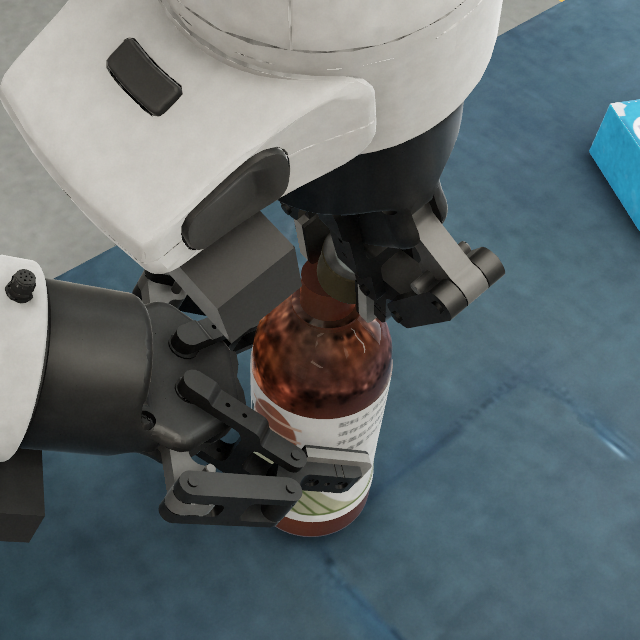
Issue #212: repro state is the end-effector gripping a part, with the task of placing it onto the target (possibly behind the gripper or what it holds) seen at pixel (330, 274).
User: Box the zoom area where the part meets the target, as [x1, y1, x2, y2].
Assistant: [270, 140, 470, 340]
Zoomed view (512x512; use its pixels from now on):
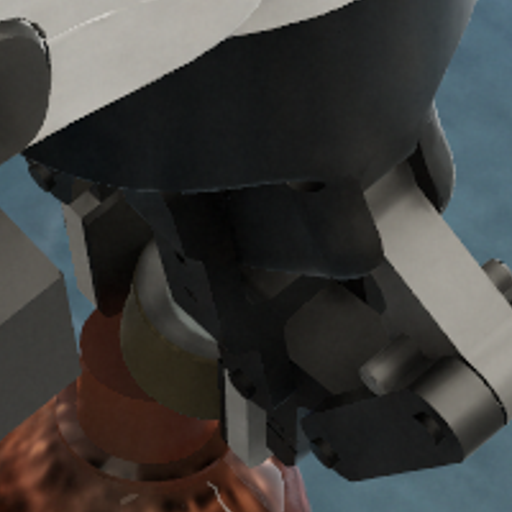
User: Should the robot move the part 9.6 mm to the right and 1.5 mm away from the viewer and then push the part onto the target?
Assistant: No. That move goes the wrong way. Tilt the part's rear end 3 degrees to the left and 10 degrees away from the viewer, pivoting on its leading end. Move the part 9.6 mm to the left and 1.5 mm away from the viewer. Then slide it straight on.
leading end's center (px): (211, 340)
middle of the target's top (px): (153, 344)
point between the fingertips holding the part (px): (211, 328)
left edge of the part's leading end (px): (119, 329)
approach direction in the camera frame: [-0.05, 0.62, 0.78]
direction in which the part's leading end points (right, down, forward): [-0.09, 0.48, 0.87]
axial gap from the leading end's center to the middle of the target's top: 4.2 mm
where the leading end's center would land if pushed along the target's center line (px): (209, 357)
